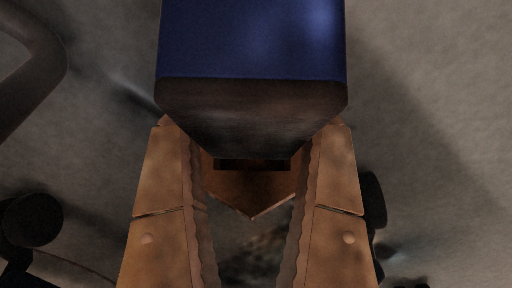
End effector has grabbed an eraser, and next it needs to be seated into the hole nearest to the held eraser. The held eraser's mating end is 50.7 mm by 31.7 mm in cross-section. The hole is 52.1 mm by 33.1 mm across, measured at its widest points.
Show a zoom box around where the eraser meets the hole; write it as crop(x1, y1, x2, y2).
crop(140, 0, 380, 240)
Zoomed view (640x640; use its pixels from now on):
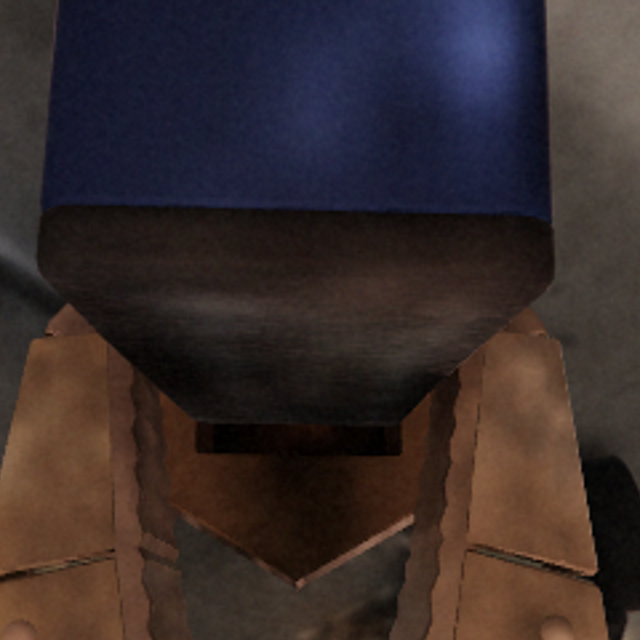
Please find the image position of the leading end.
(297, 362)
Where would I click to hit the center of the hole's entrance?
(299, 391)
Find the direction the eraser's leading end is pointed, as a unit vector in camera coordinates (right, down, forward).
[-0.02, 0.17, 0.99]
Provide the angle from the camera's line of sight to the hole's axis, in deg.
16°
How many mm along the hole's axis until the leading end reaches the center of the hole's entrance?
8 mm
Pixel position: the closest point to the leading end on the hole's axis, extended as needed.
(299, 382)
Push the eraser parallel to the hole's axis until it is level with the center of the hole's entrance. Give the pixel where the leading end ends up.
(297, 372)
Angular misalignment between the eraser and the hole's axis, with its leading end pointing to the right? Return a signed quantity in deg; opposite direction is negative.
0
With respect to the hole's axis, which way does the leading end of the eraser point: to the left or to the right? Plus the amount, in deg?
0°
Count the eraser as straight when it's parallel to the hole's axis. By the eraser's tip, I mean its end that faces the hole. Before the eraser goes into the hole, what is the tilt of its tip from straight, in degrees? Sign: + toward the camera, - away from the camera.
-7°
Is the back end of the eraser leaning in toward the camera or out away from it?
toward
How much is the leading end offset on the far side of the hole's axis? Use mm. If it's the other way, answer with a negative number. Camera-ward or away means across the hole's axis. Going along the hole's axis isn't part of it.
5
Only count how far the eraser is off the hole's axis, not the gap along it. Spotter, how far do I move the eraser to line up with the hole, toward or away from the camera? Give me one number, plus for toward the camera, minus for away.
+5 mm
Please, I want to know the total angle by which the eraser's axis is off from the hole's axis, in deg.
7°
